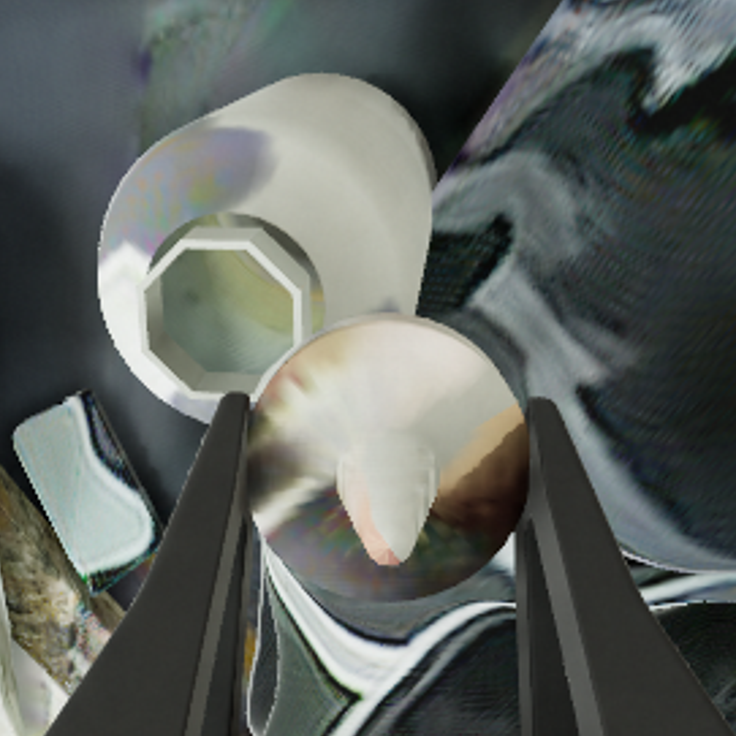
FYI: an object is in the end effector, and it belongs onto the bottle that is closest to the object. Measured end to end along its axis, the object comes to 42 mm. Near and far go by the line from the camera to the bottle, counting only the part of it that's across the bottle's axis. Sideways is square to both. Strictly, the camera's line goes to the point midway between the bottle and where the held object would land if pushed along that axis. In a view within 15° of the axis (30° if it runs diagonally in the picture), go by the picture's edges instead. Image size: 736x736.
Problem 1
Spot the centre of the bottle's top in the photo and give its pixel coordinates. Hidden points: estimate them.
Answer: (218, 323)
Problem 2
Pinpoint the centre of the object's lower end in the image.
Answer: (386, 443)
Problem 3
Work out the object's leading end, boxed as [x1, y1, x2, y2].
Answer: [253, 313, 518, 566]
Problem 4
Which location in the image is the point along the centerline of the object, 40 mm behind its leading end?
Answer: (389, 542)
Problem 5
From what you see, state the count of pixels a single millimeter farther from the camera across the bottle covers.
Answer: 5.3
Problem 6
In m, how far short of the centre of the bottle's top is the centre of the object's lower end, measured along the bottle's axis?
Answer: 0.0364 m
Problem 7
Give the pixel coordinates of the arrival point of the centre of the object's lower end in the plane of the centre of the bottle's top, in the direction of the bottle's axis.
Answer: (403, 353)
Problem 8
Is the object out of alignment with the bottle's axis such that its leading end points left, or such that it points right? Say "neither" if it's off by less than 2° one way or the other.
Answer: neither
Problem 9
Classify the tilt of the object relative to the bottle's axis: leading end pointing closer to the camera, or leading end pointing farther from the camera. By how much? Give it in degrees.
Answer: Farther, 12°
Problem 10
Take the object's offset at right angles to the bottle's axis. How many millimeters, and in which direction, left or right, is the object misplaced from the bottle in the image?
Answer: 31.2 mm, right
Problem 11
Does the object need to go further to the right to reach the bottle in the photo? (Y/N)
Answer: N
